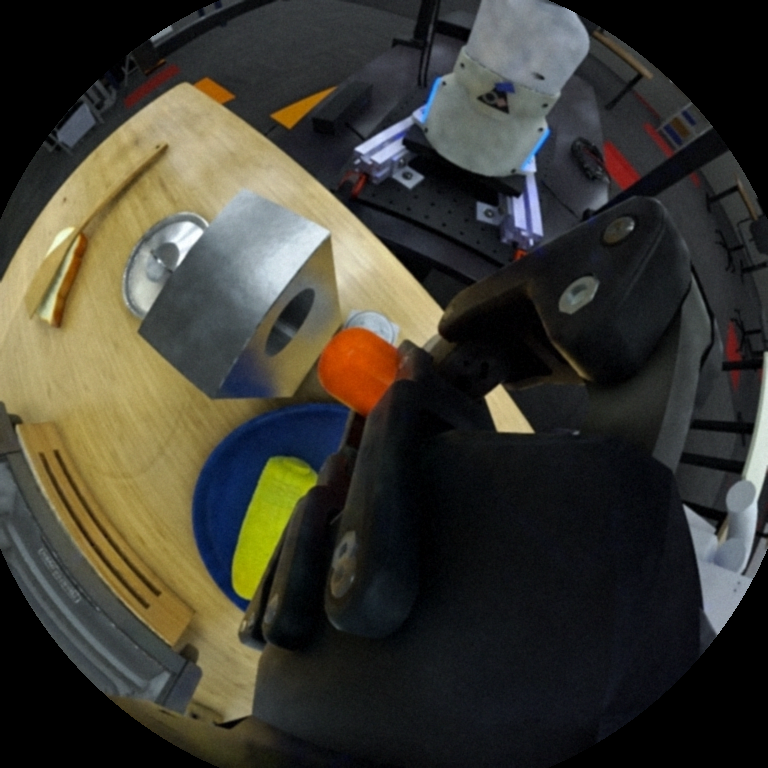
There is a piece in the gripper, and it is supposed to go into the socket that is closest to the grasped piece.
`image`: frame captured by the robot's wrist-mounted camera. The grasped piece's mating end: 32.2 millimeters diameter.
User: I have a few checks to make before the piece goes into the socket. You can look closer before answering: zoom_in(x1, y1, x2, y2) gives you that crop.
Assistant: zoom_in(250, 240, 430, 420)
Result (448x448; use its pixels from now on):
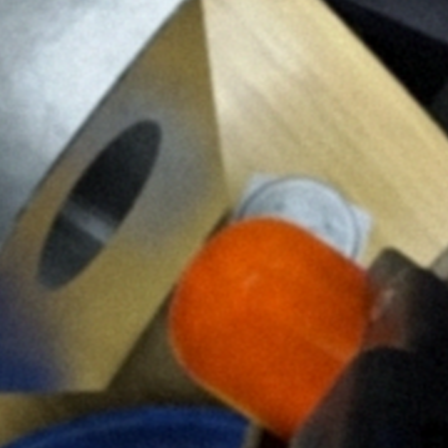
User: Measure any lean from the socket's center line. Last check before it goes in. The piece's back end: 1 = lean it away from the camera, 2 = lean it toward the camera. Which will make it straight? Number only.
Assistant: 2
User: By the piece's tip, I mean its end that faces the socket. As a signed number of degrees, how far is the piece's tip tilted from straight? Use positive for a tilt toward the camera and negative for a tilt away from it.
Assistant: +2°
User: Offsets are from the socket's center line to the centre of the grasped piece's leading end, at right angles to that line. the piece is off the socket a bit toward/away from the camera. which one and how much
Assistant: toward, 2.2 mm
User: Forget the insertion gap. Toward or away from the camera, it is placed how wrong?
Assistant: Too much toward the camera
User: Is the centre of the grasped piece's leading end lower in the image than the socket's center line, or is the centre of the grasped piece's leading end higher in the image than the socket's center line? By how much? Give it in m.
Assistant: 0.0002 m higher
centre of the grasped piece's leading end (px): (190, 264)
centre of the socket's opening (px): (101, 206)
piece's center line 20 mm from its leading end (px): (286, 329)
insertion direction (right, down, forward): [-0.83, -0.55, -0.07]
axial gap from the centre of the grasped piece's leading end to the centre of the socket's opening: 0.0200 m
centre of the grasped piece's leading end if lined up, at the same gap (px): (191, 266)
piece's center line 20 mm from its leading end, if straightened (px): (286, 328)
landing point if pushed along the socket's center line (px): (98, 203)
